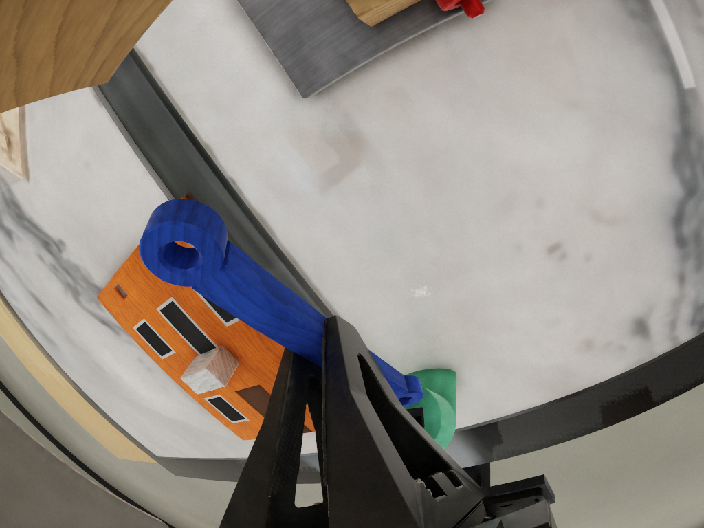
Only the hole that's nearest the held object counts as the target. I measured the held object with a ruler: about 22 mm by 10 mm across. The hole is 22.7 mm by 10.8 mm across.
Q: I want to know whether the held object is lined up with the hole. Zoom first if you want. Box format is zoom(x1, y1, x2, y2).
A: zoom(360, 360, 470, 470)
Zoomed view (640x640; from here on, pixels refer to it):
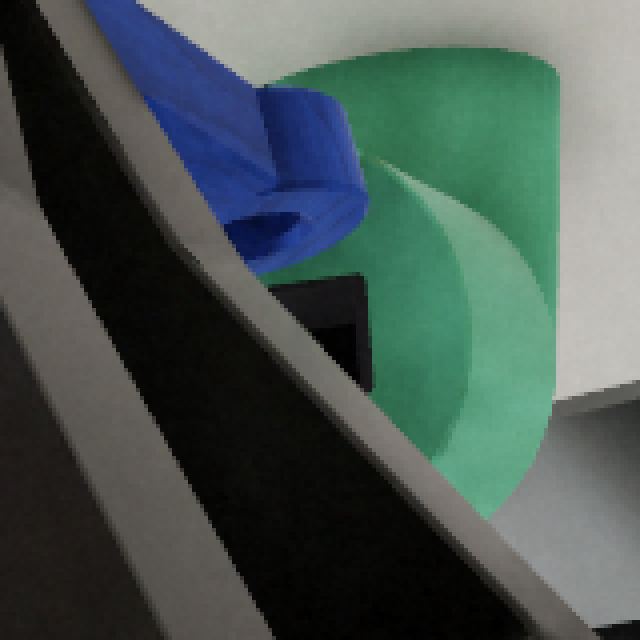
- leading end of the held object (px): (284, 216)
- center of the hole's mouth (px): (245, 349)
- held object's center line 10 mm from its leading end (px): (241, 191)
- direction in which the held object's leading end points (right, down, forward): [0.51, 0.54, 0.67]
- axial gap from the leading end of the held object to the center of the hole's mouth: 10 mm
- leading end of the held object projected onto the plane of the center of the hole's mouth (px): (319, 231)
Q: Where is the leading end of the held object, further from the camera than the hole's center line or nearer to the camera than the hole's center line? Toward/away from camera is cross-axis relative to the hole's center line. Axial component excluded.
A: nearer
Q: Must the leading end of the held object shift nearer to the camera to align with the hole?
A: no
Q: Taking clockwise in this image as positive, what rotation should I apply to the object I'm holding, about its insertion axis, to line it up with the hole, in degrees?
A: +12°
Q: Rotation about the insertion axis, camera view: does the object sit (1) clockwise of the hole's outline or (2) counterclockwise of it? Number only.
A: 2
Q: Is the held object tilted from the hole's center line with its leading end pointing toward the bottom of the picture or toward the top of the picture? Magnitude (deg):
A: 4° down
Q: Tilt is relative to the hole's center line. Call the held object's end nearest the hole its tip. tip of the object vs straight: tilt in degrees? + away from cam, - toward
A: -4°
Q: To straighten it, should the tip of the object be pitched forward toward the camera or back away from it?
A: The tip should be pitched back away from the camera.
